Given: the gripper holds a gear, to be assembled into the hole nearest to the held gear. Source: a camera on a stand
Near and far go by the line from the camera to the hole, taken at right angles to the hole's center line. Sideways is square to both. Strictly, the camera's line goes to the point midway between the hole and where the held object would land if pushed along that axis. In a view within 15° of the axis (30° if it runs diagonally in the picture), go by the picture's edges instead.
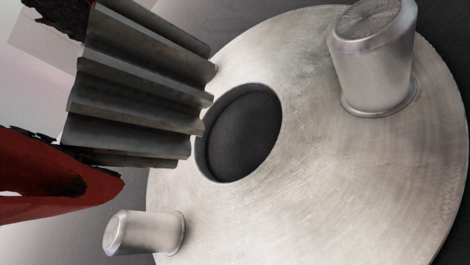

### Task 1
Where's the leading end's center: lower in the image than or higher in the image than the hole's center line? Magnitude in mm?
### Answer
Lower, 3 mm

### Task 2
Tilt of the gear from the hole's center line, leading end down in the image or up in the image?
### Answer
Up

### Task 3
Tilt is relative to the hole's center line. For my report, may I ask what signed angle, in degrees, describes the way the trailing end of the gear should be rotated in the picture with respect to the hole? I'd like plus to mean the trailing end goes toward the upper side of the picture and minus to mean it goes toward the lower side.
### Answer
+15.0°

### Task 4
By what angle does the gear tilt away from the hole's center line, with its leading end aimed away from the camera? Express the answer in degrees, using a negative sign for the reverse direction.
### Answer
-1.7

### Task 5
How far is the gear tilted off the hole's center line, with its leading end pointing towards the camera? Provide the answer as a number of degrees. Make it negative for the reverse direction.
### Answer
1.7

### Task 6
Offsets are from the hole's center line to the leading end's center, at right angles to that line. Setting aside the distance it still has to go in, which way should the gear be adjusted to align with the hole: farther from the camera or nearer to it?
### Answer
Farther
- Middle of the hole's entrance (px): (231, 127)
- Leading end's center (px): (179, 104)
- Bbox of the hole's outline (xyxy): [194, 82, 281, 182]
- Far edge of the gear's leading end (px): (163, 92)
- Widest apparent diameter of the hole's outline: 110 px
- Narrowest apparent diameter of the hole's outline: 74 px
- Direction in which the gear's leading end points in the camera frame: [0.74, 0.18, 0.64]
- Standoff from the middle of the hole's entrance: 29 mm
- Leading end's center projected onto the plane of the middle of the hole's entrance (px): (232, 137)
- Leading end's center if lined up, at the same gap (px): (180, 93)
